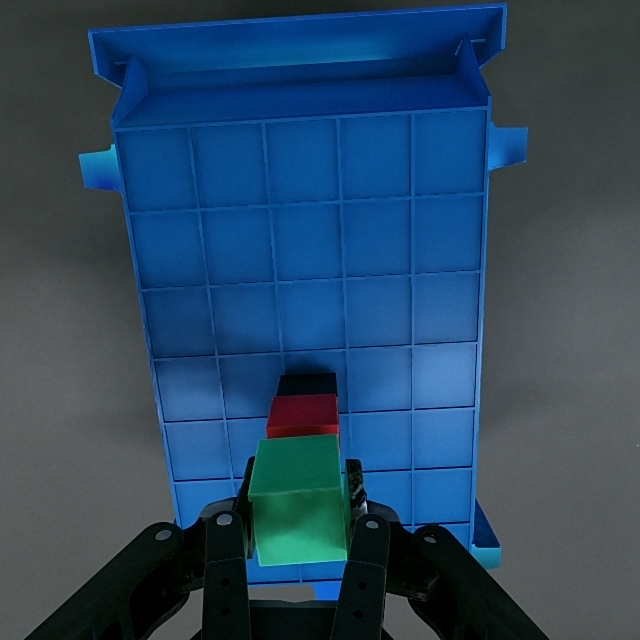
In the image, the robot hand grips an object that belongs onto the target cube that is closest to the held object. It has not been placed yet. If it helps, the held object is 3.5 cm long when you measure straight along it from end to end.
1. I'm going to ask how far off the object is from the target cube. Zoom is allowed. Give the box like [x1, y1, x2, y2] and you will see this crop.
[210, 360, 410, 560]
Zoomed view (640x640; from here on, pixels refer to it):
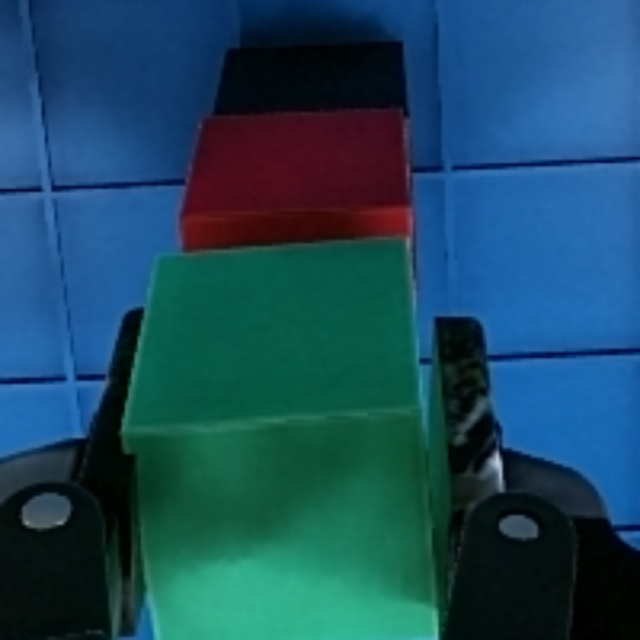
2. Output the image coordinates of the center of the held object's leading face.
(293, 348)
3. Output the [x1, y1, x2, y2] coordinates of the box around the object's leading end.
[154, 233, 424, 457]
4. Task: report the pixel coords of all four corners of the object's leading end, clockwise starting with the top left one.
(154, 253), (408, 233), (424, 438), (185, 457)
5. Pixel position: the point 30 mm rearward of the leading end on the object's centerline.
(287, 509)
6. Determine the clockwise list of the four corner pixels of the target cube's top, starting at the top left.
(176, 215), (412, 205), (421, 409), (194, 418)
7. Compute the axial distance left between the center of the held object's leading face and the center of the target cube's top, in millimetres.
15.3 mm
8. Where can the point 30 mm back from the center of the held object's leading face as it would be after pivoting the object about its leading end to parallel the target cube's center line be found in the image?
(283, 494)
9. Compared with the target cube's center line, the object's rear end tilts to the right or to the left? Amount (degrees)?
right, 1°
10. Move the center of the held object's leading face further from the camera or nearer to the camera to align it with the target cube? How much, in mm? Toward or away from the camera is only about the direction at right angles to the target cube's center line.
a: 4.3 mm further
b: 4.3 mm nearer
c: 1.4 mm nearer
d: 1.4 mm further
a
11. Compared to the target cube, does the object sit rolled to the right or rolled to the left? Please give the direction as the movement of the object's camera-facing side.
left
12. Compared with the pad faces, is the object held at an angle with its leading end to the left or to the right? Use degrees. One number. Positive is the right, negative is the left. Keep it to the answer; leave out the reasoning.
-1
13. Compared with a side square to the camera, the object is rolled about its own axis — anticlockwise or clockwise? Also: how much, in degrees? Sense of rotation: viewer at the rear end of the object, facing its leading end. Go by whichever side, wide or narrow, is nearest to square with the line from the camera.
anticlockwise, 7°
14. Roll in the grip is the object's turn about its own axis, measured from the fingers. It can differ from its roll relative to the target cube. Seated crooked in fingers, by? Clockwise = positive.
-5°
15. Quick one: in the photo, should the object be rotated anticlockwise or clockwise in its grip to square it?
It should be rotated clockwise in its grip.
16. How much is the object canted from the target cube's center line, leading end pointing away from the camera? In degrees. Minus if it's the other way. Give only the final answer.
-4
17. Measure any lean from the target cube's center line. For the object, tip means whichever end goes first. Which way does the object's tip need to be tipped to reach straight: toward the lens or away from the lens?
Away from the lens, by 4°.
